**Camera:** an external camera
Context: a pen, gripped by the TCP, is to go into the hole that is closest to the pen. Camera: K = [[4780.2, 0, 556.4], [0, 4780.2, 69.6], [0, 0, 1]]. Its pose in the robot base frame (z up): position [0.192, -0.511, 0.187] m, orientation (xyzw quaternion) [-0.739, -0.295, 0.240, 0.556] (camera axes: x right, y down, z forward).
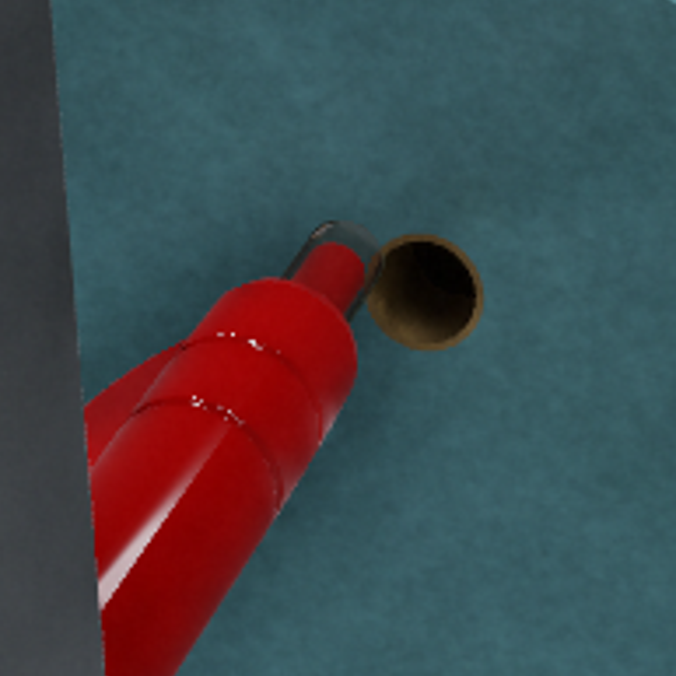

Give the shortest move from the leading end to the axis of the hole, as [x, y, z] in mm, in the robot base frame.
[3.6, 2.2, -3.4]
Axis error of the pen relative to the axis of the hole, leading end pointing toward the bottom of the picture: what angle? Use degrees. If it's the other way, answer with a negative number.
-12.8
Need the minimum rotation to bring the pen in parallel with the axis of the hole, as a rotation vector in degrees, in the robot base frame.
[-11, -7, 4]
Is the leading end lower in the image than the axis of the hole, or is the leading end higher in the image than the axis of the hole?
higher
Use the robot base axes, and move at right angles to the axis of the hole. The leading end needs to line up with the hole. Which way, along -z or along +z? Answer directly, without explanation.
-z
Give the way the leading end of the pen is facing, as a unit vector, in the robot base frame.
[-0.44, 0.87, 0.22]
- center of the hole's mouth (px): [423, 292]
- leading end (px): [352, 246]
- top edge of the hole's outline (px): [423, 241]
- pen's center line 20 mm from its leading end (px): [242, 408]
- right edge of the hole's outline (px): [476, 296]
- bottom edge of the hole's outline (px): [424, 343]
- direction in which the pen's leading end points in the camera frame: [0.30, -0.47, 0.83]
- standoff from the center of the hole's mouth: 1.6 mm
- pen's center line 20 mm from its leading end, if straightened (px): [260, 344]
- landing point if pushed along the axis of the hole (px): [358, 239]
